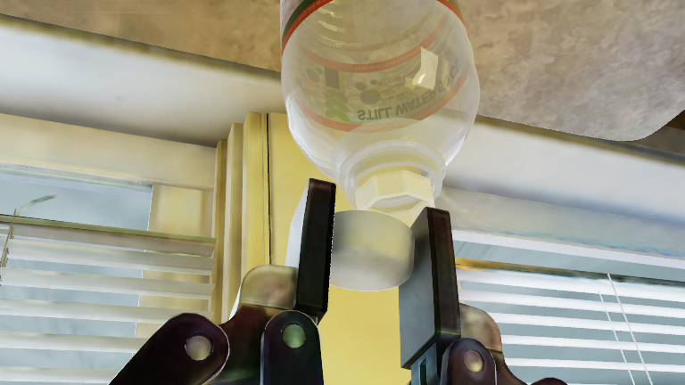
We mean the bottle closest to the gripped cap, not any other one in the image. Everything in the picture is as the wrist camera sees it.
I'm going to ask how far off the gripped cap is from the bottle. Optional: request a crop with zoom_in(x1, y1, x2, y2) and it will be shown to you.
zoom_in(220, 70, 490, 340)
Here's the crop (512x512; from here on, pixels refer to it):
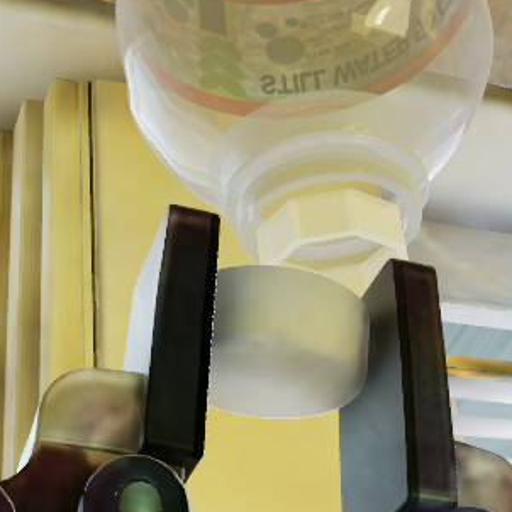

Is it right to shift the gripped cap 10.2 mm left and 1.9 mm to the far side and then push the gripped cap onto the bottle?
No. That move goes the wrong way. Tilt the gripped cap's tail end 9° right, pivoting on its leading end. Move the gripped cap 10.2 mm right and 1.9 mm to the far side. Then push it straight on.

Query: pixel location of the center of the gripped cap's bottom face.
(271, 314)

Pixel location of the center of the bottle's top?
(336, 274)

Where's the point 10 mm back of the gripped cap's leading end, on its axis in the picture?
(266, 377)

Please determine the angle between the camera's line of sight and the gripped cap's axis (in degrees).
62°

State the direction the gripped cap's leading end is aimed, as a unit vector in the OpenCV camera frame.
[0.09, -0.84, 0.54]

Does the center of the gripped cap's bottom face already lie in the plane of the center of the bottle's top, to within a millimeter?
No

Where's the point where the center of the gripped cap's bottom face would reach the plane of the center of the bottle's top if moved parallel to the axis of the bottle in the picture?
(266, 275)

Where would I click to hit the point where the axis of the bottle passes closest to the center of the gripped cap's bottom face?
(342, 312)
